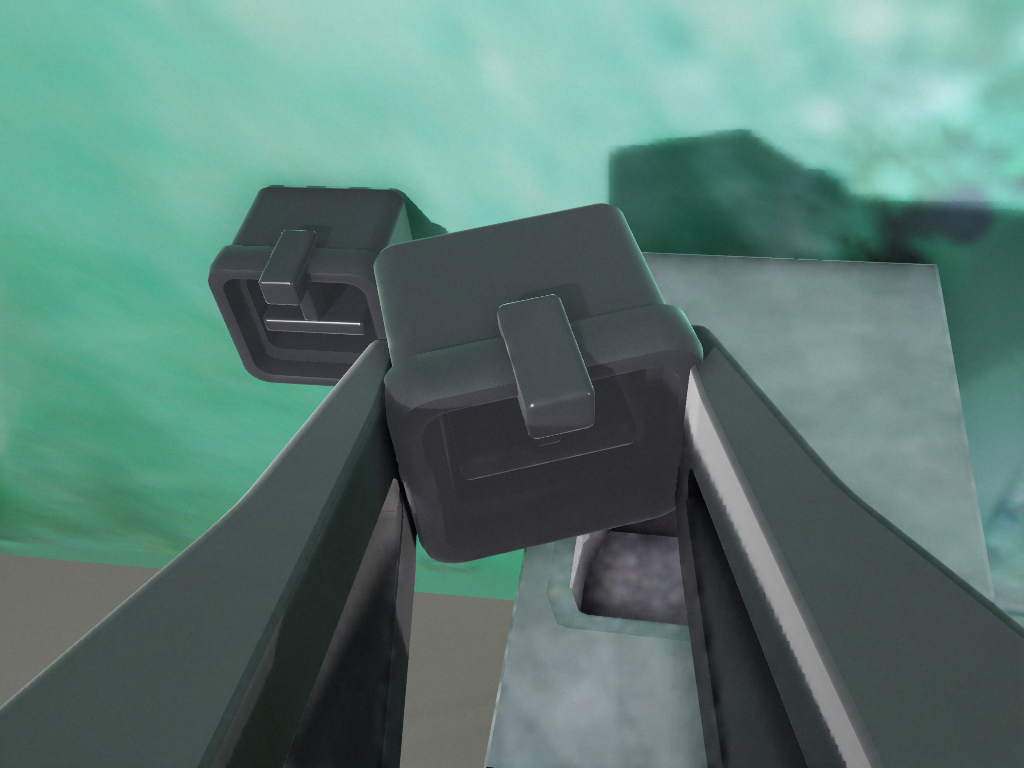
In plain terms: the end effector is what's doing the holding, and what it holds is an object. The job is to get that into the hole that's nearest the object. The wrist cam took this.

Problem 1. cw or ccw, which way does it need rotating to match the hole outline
cw
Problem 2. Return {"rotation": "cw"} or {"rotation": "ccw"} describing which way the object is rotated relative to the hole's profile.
{"rotation": "ccw"}
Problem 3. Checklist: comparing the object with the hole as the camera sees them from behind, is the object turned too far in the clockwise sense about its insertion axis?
No
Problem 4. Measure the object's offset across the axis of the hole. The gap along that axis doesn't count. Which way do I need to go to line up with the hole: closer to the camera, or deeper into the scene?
Deeper into the scene.
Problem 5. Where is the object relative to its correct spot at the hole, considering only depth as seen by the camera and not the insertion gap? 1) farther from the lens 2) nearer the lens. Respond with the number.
2
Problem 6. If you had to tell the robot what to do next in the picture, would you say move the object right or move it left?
I'd say move it right.
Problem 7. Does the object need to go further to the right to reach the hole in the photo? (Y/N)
Y
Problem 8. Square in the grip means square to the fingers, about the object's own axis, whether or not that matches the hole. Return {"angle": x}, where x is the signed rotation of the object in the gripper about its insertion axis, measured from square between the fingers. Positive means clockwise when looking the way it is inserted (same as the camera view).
{"angle": -13}
